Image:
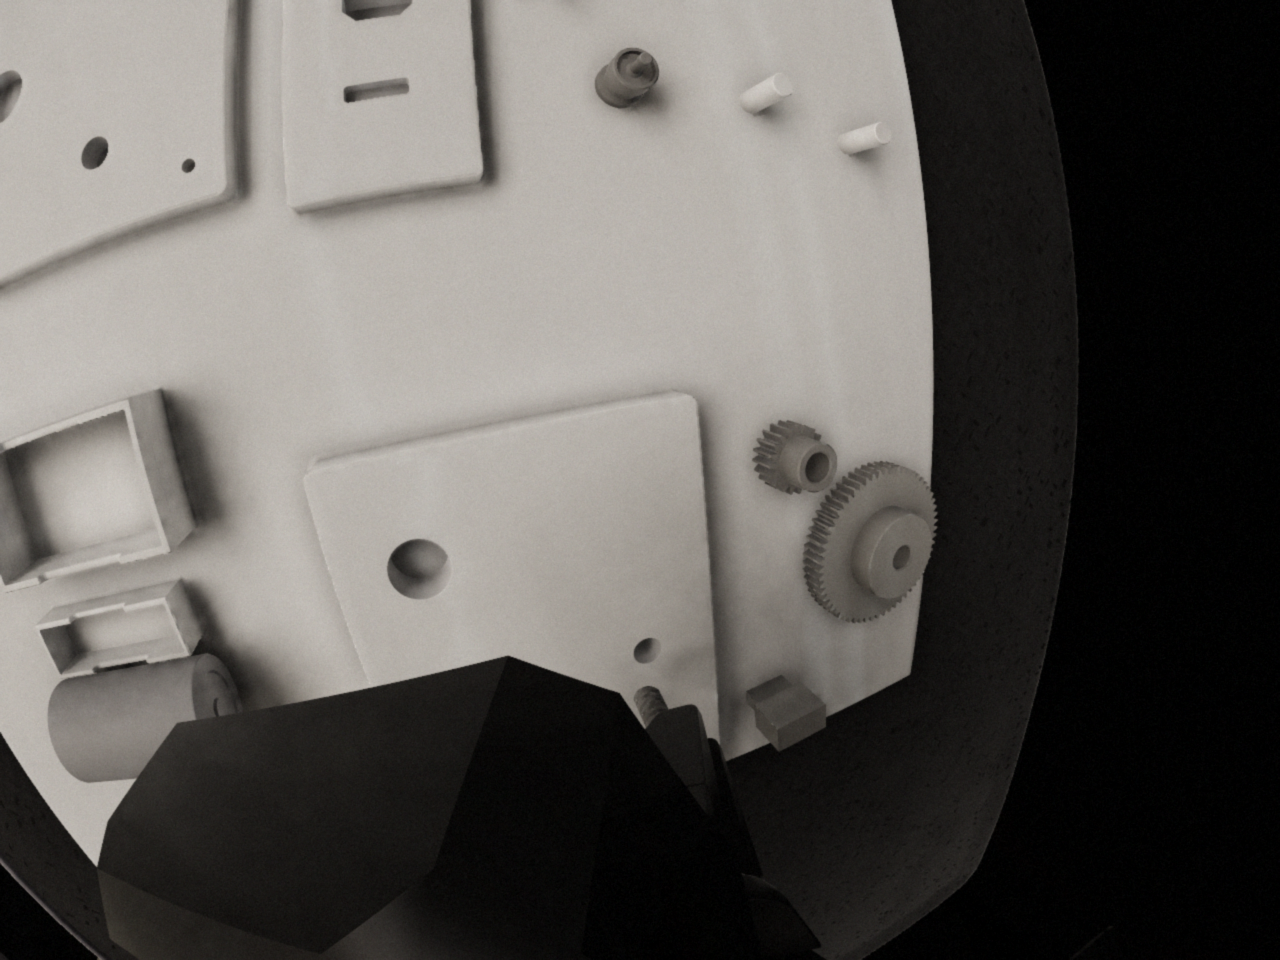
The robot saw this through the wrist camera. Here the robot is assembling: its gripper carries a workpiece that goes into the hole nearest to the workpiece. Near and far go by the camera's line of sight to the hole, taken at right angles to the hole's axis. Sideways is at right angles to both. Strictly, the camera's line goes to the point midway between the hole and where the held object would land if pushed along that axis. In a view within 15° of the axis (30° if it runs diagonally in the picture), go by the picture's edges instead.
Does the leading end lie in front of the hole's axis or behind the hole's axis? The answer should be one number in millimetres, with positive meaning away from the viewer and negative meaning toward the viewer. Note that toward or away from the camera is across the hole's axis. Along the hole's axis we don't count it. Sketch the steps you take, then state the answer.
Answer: Leading end at (646, 695), hole at (647, 651)
Gap along the axis ≈ 12.6 mm
Pushed straight in, it lands at (631, 673)
Its miss has a component of 9.3 px away from the viewer
Scale that way ≈ 2.51 px/mm
Offset = 9.3 / 2.51 = 3.7 mm
Final answer: 3.7
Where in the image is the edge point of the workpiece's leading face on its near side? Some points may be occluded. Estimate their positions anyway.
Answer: (640, 687)
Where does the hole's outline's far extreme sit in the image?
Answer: (654, 660)
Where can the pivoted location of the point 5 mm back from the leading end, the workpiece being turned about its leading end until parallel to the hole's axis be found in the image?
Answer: (653, 705)
